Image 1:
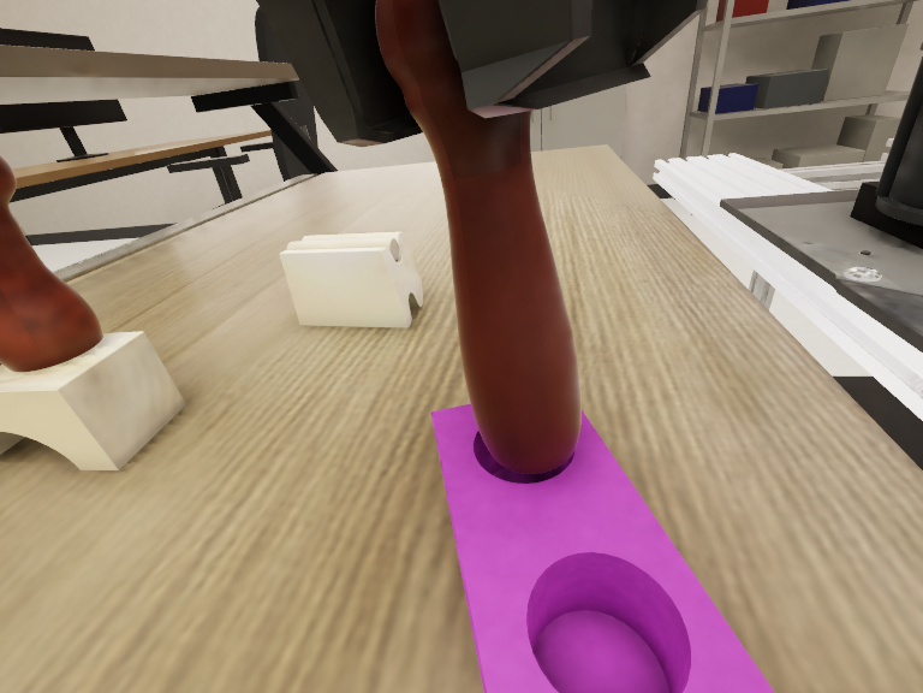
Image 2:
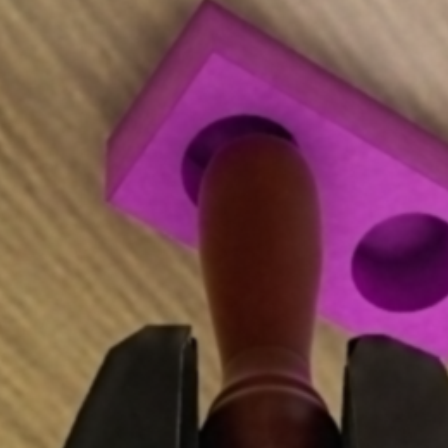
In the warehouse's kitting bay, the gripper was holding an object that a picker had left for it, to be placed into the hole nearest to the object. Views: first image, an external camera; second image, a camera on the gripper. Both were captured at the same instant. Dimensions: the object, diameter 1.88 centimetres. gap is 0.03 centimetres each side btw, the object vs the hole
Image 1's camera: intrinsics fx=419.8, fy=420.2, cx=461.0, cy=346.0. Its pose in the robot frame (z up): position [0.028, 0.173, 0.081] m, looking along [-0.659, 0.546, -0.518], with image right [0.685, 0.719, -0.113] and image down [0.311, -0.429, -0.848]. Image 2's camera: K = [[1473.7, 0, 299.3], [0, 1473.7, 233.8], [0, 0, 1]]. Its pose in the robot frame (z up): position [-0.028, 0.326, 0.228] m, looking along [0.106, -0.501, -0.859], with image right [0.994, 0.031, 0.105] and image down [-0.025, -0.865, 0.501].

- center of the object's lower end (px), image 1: (532, 440)
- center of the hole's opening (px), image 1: (523, 443)
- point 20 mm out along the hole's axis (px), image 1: (519, 356)
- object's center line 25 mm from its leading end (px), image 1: (512, 327)
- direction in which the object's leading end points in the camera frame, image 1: [0.21, 0.83, 0.52]
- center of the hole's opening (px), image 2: (242, 170)
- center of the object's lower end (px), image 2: (258, 176)
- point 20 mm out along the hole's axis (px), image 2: (252, 233)
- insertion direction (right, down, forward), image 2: [-0.10, -0.50, 0.86]
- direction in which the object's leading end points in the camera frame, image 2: [-0.05, -0.57, 0.82]
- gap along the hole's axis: 2.0 mm
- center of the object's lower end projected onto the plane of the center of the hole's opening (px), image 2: (257, 170)
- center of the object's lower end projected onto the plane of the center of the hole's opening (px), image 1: (532, 448)
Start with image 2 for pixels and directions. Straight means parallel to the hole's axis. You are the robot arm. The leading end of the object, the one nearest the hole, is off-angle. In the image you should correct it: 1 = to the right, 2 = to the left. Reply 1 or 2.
2
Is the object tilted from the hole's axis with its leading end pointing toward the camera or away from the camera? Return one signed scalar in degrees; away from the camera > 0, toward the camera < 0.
-4
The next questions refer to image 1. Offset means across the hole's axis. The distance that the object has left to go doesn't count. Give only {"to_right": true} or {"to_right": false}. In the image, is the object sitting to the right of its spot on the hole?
{"to_right": true}
